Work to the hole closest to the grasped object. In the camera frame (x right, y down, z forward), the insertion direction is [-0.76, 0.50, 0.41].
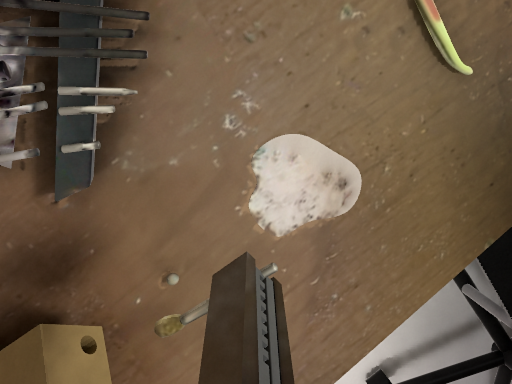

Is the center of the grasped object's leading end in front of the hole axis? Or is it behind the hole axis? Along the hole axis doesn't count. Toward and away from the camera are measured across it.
in front
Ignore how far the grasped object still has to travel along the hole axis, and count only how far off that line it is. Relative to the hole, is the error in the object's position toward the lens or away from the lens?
Toward the lens
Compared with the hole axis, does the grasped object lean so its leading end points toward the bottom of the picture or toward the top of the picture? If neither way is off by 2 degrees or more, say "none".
none
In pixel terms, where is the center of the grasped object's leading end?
[157, 331]
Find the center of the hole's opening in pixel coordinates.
[88, 344]
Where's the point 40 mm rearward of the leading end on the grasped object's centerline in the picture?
[258, 272]
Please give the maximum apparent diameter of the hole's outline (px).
20 px
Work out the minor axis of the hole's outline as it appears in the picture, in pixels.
15 px
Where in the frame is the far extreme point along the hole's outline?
[95, 341]
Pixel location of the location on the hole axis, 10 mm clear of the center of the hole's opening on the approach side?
[107, 333]
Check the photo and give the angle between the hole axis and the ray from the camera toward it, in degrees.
43 degrees
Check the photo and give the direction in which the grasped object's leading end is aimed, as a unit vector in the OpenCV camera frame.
[-0.76, 0.51, 0.41]
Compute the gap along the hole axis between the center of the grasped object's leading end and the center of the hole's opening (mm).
33 mm
